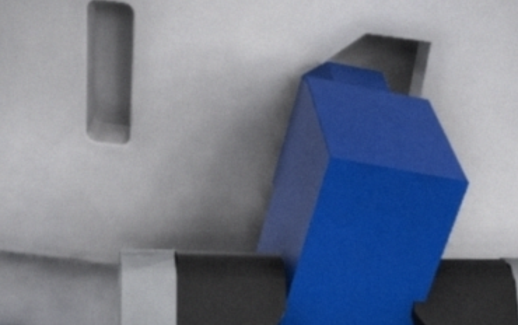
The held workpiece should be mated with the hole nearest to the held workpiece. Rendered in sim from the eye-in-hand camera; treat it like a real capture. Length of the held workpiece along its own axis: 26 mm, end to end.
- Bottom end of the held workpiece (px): (323, 136)
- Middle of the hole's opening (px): (366, 116)
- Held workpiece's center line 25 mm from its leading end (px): (362, 266)
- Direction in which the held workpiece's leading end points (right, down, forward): [-0.12, -0.54, 0.83]
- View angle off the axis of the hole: 30.5°
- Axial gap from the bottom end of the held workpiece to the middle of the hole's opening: 2.1 mm
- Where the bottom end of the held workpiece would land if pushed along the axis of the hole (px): (324, 126)
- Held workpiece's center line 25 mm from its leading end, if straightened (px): (310, 285)

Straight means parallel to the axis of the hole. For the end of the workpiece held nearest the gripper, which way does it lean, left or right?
right

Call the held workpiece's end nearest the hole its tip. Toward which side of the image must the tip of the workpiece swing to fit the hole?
Right

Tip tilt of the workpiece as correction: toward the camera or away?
As correction, the tip should be tilted 5.0° toward the camera.

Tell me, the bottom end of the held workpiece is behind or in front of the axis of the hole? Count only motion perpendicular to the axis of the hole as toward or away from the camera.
Behind
